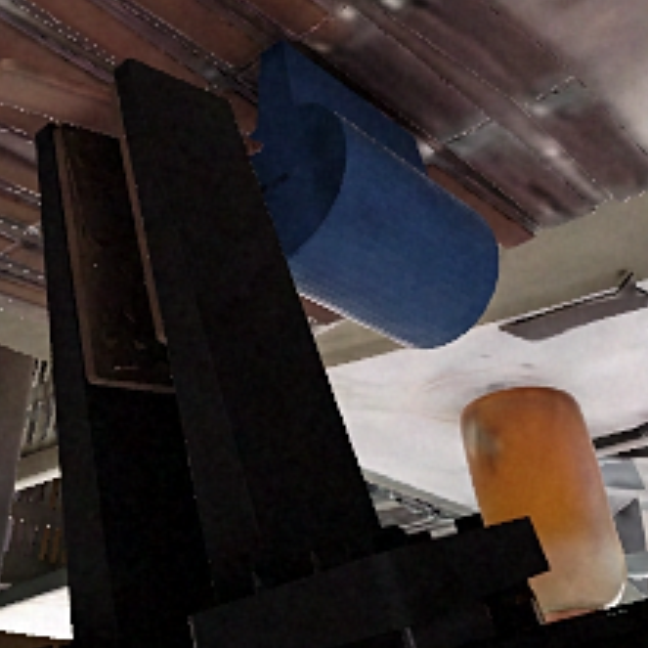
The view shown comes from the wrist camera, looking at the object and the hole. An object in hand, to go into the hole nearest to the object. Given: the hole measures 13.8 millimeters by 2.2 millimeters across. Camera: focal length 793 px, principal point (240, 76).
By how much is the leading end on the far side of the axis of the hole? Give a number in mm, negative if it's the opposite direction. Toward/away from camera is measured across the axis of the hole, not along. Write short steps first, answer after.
Leading end at (244, 156), hole at (277, 181)
Gap along the axis ≈ 18.8 mm
Pushed straight in, it lands at (303, 192)
Its miss has a component of 27.2 px closer to the camera
Scale that way ≈ 2.76 px/mm
Offset = 27.2 / 2.76 = 9.9 mm
Answer: -9.9
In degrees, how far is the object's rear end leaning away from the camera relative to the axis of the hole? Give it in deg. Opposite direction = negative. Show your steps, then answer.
If it were straight, the object would be seen about 55° from end-on
It's seen about 41° from end-on
Its rear end leans 55 - 41 = 14° closer to the camera, so its leading end points farther from the camera
Answer: -14
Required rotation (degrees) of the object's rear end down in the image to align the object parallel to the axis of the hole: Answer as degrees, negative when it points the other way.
-9
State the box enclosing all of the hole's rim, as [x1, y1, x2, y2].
[256, 164, 299, 195]
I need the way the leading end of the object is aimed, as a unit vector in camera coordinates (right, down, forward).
[0.63, 0.27, 0.73]
